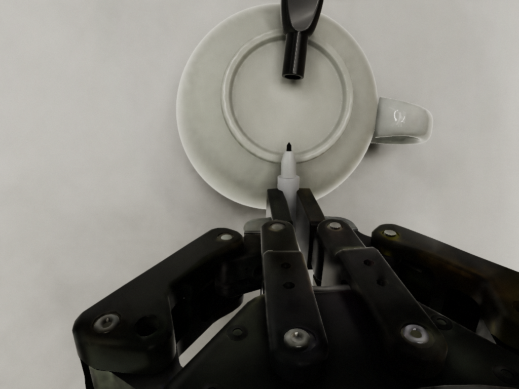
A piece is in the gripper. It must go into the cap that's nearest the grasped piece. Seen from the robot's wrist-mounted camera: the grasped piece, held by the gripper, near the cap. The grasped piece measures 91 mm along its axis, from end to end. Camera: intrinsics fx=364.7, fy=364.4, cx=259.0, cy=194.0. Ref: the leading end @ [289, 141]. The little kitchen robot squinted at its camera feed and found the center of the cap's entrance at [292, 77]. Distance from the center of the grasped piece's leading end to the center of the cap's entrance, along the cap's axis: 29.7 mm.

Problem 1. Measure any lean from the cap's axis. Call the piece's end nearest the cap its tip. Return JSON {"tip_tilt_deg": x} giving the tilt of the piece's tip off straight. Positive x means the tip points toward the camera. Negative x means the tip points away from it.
{"tip_tilt_deg": 12}
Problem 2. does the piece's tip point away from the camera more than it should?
no
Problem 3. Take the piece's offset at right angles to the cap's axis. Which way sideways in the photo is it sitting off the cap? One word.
right
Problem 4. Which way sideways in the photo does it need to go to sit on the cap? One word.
left
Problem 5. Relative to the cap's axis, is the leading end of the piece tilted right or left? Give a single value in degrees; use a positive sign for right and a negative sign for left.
-6
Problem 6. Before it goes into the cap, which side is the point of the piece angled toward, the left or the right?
It's angled toward the left.
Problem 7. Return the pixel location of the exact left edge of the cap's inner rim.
[284, 76]
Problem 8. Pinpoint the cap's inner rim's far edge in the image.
[292, 79]
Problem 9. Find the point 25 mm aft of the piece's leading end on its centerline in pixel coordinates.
[288, 195]
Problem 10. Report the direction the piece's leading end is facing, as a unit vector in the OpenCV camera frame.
[0.00, -0.97, -0.26]
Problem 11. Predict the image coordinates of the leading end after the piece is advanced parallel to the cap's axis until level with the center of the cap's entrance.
[296, 75]
